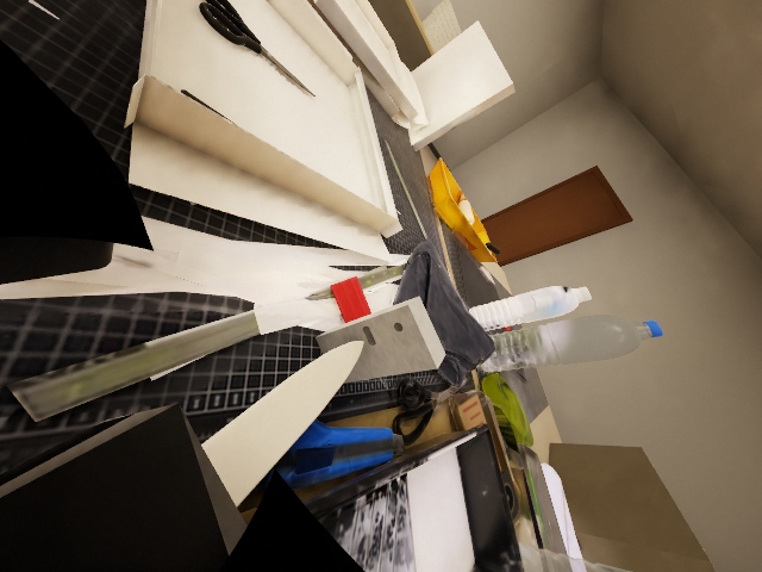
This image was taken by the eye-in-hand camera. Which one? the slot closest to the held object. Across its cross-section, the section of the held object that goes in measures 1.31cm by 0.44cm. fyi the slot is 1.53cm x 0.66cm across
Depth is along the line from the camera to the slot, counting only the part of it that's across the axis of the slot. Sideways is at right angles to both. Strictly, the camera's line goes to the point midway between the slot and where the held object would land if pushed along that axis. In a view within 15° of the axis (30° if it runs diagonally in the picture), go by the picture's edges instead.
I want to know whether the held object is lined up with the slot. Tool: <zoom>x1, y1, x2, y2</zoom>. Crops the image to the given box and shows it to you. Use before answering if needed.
<zoom>300, 290, 420, 410</zoom>
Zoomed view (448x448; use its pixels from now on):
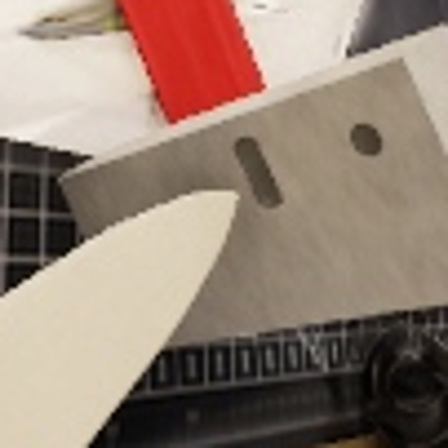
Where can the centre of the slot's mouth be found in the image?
x=257, y=172
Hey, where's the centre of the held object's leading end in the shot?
x=232, y=195
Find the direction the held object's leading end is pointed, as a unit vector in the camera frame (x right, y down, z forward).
[0.42, -0.24, 0.87]
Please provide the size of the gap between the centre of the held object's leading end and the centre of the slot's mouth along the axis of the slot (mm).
4.1 mm
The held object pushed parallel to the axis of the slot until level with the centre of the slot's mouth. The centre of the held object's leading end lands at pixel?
x=243, y=186
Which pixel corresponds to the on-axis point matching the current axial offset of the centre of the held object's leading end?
x=246, y=181
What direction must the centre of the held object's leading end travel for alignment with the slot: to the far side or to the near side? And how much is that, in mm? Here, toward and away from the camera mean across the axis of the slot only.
Near side, 5.3 mm
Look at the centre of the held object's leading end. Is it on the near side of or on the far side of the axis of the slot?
Far side
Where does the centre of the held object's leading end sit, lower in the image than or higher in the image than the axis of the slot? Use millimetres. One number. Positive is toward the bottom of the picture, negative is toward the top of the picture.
0.5
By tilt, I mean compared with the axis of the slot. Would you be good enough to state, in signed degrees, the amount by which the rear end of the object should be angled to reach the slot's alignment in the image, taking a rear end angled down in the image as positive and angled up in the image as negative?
-3°
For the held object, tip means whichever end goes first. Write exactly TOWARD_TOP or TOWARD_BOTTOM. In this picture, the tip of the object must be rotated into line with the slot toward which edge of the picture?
TOWARD_BOTTOM
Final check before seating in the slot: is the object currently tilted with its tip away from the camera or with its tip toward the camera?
It is tilted with its tip 4° away from the camera.
